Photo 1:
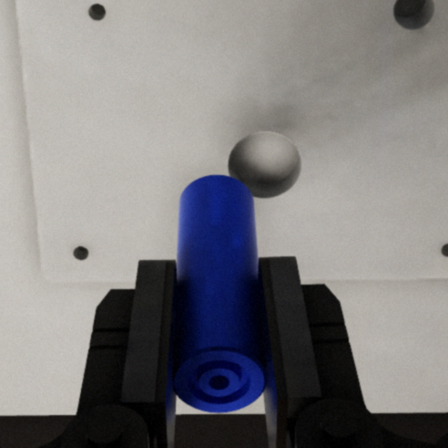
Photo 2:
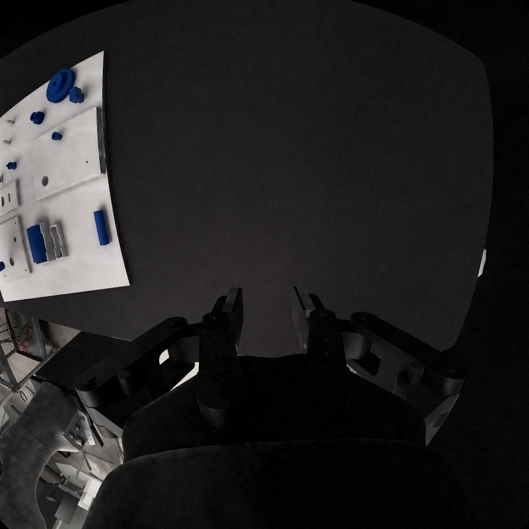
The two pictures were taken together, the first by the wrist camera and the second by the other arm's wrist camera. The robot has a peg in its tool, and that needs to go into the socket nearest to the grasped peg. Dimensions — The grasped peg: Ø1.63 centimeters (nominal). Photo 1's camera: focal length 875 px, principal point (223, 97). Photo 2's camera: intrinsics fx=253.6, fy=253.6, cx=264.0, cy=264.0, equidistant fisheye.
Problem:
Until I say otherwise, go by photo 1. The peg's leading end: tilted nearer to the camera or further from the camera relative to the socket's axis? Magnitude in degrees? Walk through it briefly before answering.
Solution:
If it were straight, the peg would be seen about 29° from end-on
It's seen about 38° from end-on
Its rear end leans 38 - 29 = 9° further from the camera, so its leading end points nearer to the camera
Answer: nearer, 9°

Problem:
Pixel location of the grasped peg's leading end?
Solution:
(216, 203)

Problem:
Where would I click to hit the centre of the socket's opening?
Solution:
(265, 165)

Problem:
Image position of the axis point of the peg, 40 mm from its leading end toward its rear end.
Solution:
(218, 343)

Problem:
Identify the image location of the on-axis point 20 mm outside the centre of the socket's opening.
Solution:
(269, 206)

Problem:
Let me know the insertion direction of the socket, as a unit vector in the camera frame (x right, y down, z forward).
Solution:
[0.00, -0.37, 0.93]

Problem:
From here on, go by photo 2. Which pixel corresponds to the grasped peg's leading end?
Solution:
(2, 265)

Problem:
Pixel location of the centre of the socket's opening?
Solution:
(11, 261)

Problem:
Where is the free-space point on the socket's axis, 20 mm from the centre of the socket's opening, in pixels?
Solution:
(4, 264)

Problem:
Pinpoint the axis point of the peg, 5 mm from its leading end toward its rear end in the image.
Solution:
(1, 266)

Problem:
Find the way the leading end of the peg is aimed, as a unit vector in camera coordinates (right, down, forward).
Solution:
[-0.05, -0.41, 0.91]

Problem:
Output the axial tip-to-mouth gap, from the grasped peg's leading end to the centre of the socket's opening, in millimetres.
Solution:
17.7 mm

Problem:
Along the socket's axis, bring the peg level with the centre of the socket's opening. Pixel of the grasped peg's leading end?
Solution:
(9, 262)

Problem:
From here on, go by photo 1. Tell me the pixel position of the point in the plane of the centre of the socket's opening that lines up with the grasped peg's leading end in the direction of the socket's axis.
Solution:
(216, 167)

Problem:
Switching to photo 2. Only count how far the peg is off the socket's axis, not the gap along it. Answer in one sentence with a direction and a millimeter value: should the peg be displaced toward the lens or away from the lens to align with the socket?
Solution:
It should be displaced 11.4 mm toward the lens.

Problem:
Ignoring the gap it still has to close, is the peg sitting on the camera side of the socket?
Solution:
No
